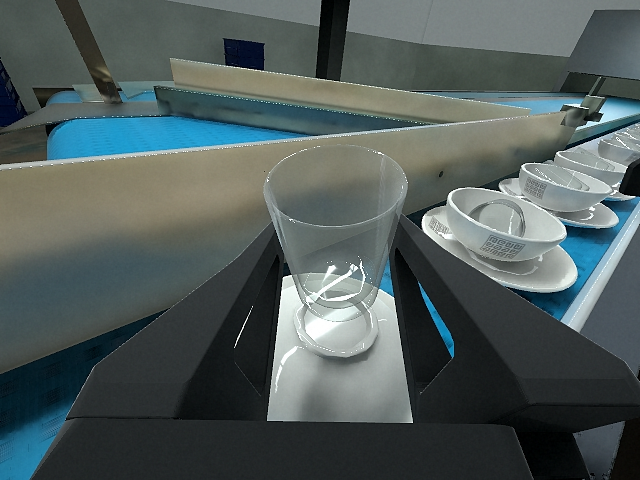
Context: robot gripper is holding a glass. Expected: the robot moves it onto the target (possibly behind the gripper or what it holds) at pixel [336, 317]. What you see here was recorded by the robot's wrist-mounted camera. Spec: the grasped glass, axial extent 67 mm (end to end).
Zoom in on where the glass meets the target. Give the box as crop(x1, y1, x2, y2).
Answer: crop(210, 160, 500, 450)
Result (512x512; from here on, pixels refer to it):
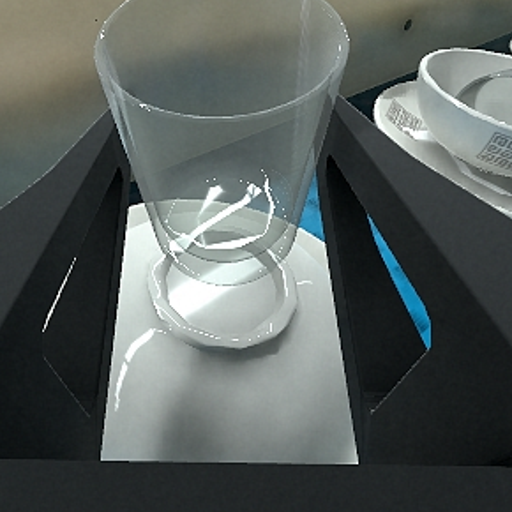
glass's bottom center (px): [225, 225]
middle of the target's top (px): [222, 277]
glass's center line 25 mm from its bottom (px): [223, 170]
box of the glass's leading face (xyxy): [158, 173, 292, 288]
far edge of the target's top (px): [233, 224]
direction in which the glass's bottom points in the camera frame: [0.06, 0.68, 0.73]
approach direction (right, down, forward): [-0.10, 0.81, 0.58]
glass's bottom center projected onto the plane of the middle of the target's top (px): [218, 261]
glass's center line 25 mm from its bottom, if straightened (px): [238, 158]

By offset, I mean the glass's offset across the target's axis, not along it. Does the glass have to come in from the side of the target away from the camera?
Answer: Yes

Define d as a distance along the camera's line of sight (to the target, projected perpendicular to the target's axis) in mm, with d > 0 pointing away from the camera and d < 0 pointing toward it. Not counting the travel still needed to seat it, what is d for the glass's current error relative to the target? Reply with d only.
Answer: 6.0

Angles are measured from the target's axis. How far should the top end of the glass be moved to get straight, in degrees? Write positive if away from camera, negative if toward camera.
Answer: +13.0°

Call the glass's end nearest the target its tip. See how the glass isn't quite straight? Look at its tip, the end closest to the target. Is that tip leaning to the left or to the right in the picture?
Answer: Right

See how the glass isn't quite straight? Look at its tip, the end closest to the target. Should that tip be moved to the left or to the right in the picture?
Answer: Left
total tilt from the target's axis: 14.6°
